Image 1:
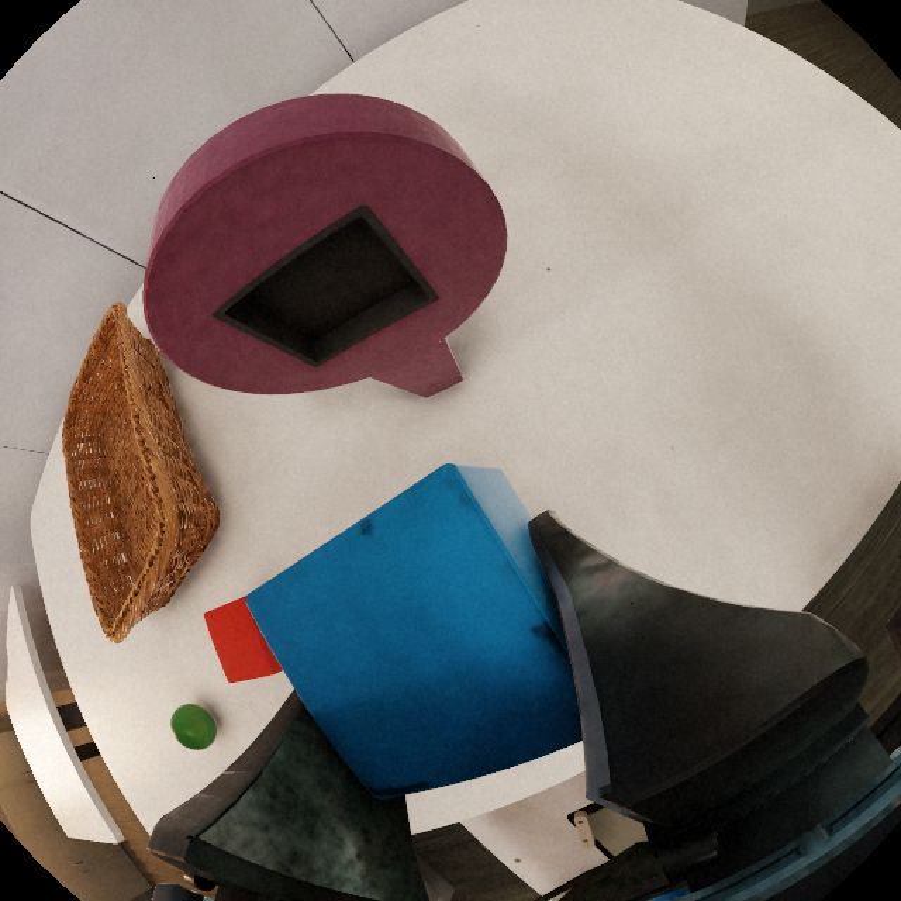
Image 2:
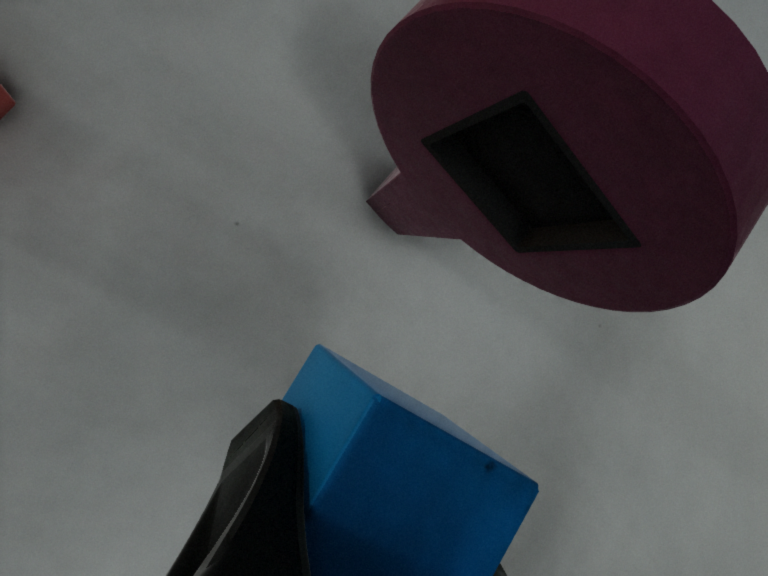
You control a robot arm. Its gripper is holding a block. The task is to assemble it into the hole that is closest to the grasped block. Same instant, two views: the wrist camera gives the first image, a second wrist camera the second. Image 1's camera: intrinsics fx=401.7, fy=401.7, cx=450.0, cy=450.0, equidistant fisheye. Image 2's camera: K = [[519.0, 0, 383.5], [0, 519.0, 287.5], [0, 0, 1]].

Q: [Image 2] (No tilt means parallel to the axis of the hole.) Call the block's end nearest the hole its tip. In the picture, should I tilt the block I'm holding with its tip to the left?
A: No
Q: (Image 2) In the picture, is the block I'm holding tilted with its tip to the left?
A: Yes
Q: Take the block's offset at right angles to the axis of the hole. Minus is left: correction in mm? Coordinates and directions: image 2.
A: -15.1 mm
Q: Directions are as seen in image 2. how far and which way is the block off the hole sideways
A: 15.1 mm right
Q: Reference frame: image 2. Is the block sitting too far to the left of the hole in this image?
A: No
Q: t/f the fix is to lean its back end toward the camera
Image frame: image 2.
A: true
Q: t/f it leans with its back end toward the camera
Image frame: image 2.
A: false
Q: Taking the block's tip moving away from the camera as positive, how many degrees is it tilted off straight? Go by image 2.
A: -10°
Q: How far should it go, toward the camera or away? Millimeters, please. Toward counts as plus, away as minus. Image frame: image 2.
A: -14.6 mm
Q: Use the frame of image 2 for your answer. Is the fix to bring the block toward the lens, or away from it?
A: Away from the lens, 14.6 mm.
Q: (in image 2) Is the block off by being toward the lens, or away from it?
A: Toward the lens, 14.6 mm.
